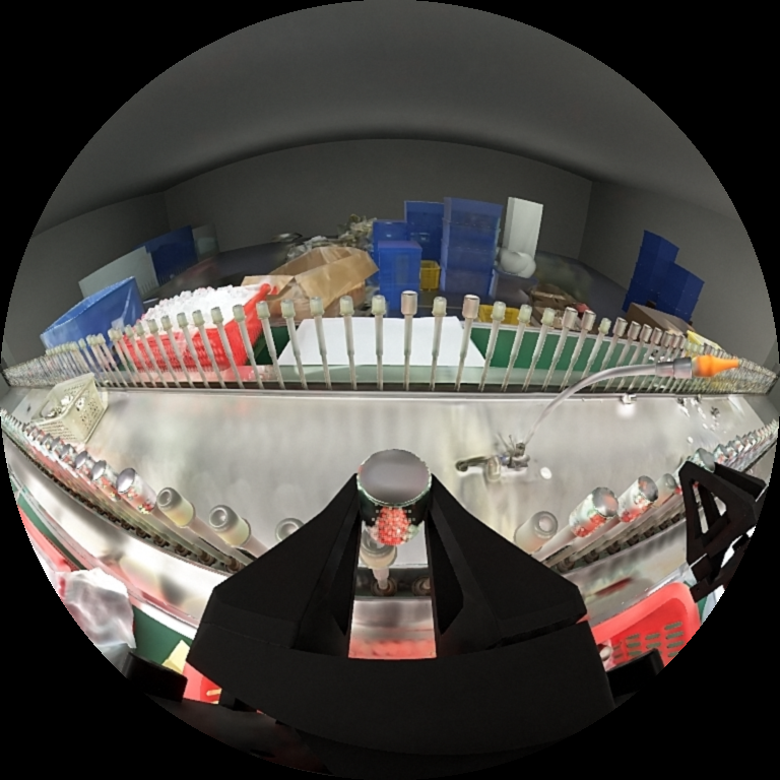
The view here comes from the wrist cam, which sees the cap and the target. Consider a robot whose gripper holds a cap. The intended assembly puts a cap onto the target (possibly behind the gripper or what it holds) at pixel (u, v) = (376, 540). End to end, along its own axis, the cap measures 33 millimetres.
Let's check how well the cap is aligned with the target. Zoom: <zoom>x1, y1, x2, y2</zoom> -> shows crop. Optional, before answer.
<zoom>310, 430, 450, 570</zoom>
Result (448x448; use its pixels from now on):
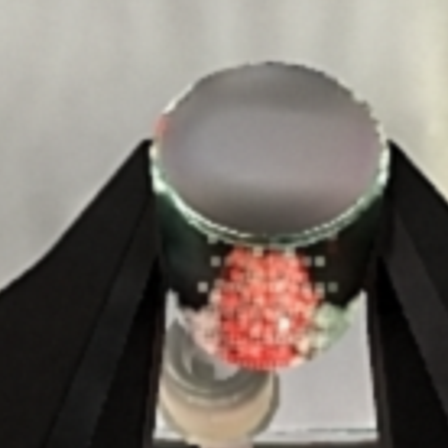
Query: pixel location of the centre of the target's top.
[212, 353]
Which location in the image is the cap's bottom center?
[265, 284]
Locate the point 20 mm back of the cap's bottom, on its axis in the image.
[268, 205]
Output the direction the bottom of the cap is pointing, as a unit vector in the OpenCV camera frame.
[-0.01, 0.82, 0.57]
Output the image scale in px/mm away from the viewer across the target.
5.4
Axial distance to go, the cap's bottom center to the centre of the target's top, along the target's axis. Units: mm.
35 mm
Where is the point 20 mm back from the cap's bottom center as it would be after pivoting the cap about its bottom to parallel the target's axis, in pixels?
[268, 222]
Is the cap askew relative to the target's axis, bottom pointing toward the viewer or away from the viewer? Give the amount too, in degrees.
6.8° toward
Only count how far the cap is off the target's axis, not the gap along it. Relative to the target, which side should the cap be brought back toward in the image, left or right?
Left
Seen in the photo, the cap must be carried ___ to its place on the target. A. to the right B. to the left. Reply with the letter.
B
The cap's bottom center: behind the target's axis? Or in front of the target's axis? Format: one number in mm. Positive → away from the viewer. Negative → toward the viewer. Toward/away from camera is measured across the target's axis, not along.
-1
